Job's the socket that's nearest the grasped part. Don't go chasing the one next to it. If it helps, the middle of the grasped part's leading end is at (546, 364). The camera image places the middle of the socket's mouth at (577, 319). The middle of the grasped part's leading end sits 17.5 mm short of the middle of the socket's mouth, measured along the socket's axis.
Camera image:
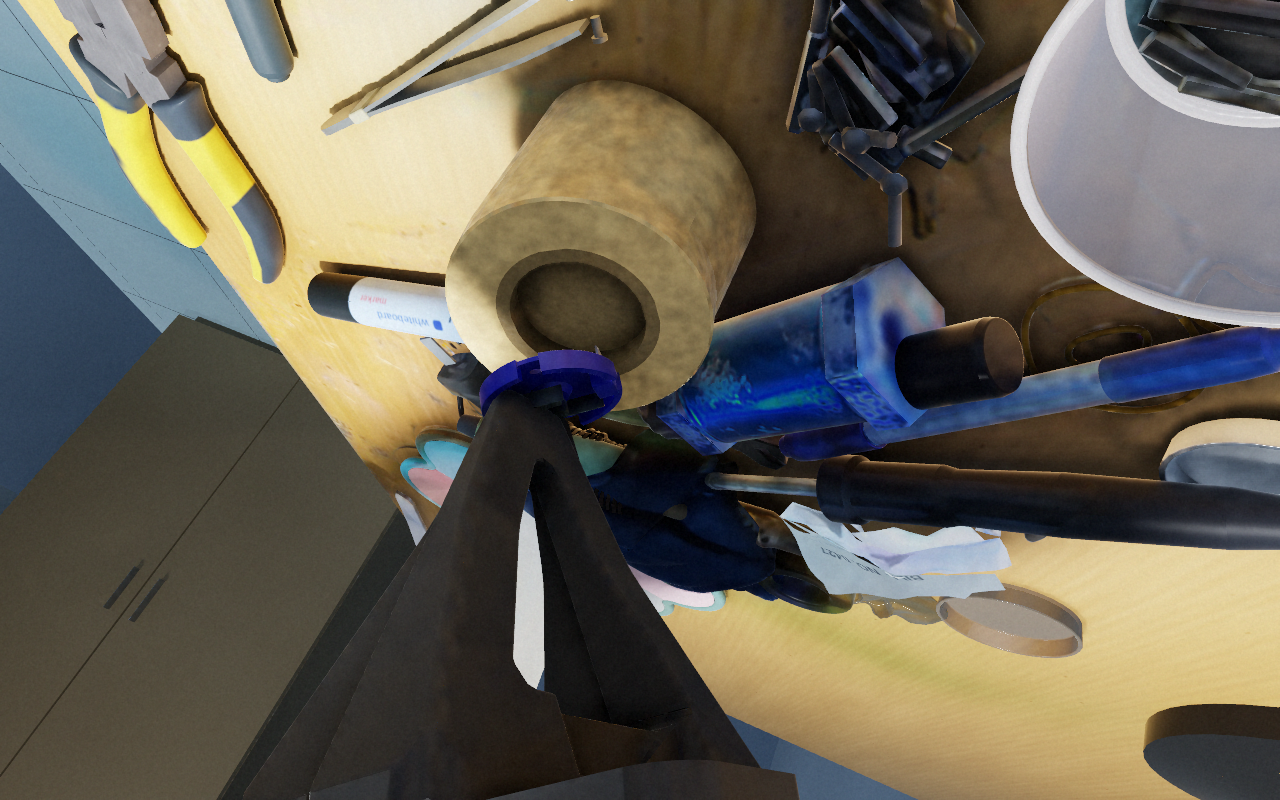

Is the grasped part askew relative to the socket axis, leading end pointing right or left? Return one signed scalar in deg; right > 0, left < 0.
-24

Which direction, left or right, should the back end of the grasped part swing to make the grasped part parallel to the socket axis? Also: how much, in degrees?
Left, 24°
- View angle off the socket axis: 41°
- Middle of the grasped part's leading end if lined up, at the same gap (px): (560, 374)

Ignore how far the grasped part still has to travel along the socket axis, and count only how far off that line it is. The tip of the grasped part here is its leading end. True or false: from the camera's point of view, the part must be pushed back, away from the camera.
True

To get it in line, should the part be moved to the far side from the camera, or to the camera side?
To the far side from the camera, 2 mm.
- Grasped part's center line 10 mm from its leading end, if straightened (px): (534, 400)
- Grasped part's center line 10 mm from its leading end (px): (554, 409)

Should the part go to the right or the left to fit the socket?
It should go to the right.
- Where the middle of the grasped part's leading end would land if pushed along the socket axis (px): (564, 309)
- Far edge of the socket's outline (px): (562, 365)

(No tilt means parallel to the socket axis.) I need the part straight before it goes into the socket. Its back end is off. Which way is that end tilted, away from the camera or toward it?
Away from the camera.

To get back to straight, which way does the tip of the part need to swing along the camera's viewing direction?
Away from the camera
